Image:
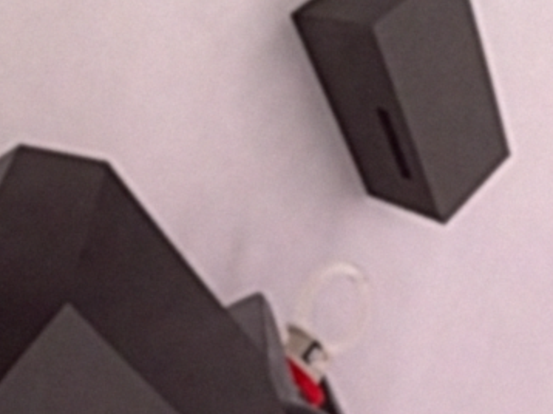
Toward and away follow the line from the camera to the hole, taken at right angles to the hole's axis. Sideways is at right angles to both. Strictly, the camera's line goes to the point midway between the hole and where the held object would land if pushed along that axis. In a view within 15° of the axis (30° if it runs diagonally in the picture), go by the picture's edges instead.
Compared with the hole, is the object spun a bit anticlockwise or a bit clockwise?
anticlockwise

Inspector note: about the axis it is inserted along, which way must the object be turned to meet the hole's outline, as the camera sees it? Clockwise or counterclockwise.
clockwise

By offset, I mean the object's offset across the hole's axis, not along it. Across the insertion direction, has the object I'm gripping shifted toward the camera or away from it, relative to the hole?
It has shifted away from the camera.

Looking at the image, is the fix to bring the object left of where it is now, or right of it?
The fix is to bring it left.

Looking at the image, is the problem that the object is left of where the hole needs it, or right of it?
It's right of it.

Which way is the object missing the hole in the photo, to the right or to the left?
It's missing it to the right.

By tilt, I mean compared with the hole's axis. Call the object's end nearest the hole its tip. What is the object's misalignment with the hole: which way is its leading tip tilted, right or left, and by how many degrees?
Left, 5 degrees
